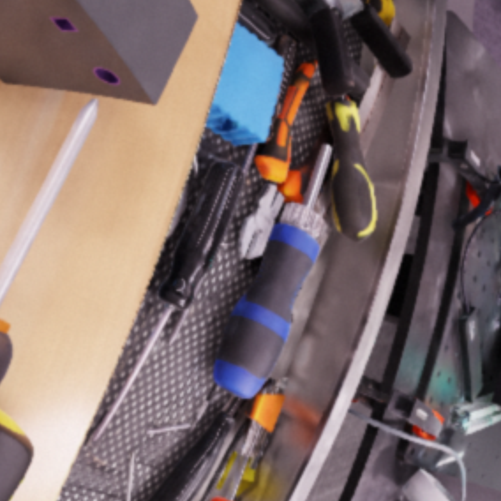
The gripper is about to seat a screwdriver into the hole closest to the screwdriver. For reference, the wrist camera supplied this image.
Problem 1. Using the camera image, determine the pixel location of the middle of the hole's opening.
[106, 76]
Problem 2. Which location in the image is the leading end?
[95, 99]
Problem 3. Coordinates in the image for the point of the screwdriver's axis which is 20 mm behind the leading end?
[62, 165]
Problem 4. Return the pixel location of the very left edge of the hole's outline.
[95, 70]
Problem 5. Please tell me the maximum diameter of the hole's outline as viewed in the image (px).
25
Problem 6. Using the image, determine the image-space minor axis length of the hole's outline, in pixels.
10
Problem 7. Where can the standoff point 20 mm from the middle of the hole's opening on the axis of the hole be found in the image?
[73, 139]
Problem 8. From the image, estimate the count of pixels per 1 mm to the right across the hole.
4.1
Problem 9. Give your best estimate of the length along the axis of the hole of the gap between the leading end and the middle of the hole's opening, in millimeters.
6.7
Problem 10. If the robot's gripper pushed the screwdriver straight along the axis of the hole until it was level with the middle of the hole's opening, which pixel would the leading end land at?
[106, 79]
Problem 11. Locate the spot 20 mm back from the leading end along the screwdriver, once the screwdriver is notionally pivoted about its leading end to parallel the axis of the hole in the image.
[62, 164]
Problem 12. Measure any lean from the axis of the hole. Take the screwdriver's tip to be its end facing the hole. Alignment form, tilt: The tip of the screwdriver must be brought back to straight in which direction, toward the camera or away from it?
The tip must be brought back 2° away from the camera.
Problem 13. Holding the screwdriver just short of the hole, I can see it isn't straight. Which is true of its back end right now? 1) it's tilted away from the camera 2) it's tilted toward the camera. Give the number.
1
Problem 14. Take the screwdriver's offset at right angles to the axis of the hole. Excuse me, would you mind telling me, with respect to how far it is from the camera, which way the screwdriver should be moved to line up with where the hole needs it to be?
Nearer the camera
